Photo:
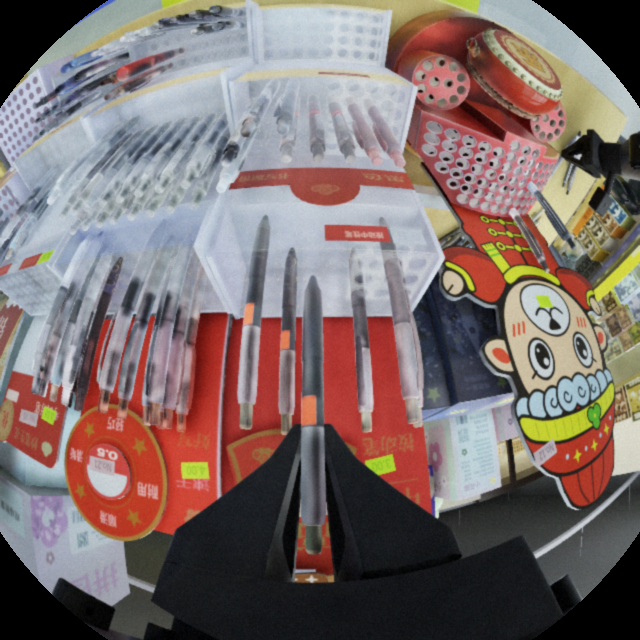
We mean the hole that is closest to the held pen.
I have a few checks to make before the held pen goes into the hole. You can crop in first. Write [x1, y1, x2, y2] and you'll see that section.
[270, 240, 370, 340]
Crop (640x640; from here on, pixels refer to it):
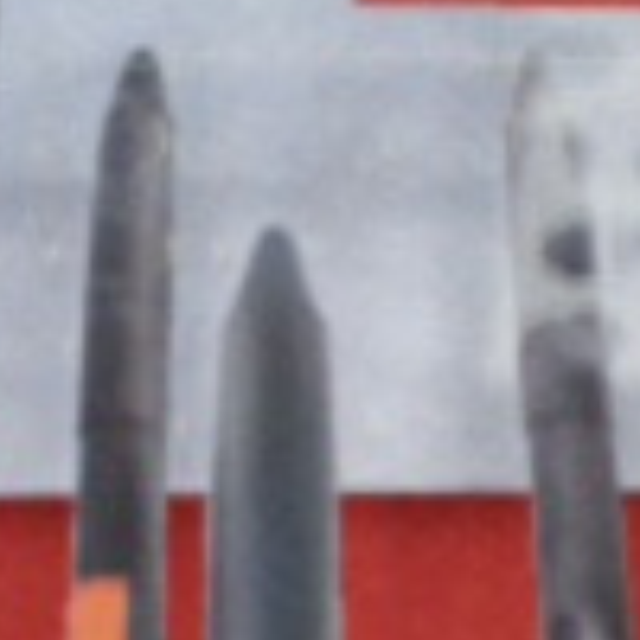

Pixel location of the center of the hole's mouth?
(275, 144)

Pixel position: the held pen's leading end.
(274, 233)

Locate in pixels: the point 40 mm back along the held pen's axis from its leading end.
(272, 583)

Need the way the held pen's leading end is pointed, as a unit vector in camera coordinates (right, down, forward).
[-0.01, -0.80, 0.59]

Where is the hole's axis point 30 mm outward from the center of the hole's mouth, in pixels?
(280, 402)

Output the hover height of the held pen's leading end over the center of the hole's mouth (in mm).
9.1 mm

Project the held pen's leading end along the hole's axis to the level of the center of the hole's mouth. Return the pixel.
(273, 162)

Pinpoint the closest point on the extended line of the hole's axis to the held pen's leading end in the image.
(276, 216)

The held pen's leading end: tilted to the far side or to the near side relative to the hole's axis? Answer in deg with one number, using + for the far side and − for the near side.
7

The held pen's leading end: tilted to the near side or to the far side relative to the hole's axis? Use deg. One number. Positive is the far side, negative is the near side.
7

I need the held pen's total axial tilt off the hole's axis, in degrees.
7°
